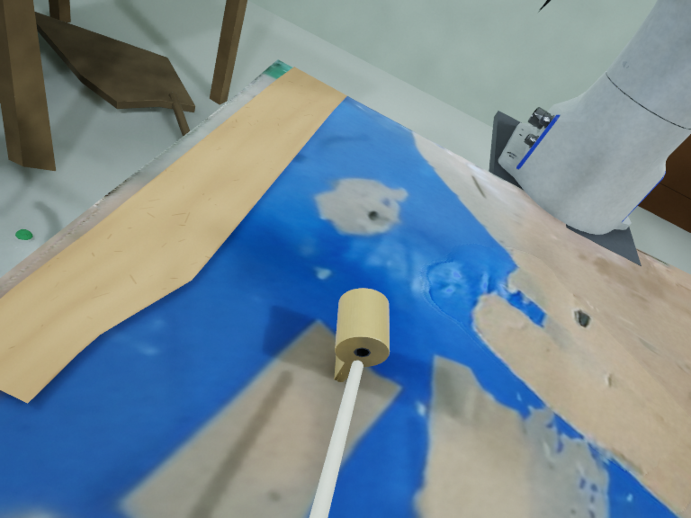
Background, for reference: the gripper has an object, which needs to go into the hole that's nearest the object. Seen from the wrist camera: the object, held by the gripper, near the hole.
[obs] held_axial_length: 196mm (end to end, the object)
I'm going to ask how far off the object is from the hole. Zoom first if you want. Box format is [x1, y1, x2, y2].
[300, 320, 400, 420]
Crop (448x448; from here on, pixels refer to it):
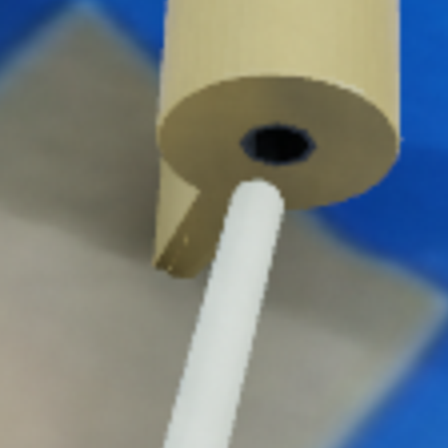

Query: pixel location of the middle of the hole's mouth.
(278, 145)

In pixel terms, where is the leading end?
(259, 193)

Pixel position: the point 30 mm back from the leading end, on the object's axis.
(212, 382)

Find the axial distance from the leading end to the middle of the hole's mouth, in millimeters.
7.2 mm

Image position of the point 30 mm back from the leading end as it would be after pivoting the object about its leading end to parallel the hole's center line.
(251, 420)

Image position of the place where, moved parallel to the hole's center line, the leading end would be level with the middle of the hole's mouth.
(261, 144)

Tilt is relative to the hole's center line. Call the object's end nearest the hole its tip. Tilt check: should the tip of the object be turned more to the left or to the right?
left

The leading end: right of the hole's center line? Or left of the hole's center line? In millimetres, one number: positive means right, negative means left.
-2.1

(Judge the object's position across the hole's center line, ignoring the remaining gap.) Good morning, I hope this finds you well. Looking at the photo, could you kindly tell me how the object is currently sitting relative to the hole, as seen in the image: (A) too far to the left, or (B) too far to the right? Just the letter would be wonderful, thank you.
A

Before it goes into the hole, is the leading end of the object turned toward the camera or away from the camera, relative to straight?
away

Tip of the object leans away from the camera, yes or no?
Yes
